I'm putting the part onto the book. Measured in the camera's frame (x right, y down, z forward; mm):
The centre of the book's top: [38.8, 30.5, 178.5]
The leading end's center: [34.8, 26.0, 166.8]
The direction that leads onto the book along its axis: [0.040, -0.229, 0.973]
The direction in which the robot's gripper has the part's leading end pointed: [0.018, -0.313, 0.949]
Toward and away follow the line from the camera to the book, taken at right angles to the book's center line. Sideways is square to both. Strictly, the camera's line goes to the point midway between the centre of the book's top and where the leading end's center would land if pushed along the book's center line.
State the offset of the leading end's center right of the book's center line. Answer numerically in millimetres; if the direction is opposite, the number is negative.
0

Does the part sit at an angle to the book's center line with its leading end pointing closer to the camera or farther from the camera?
closer

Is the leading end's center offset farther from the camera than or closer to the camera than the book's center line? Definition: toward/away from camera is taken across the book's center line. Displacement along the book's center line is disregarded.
closer
